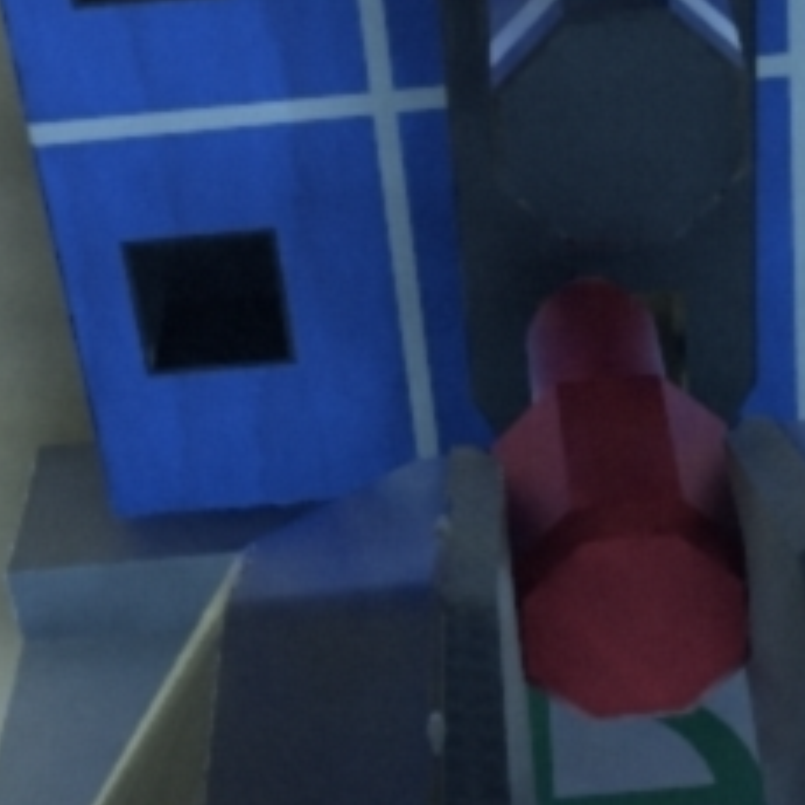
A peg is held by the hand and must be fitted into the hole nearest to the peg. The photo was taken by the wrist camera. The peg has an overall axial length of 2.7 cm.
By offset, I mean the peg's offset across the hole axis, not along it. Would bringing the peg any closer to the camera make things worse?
Yes

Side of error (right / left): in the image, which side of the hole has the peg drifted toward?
Left

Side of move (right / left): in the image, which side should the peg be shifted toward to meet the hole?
Right
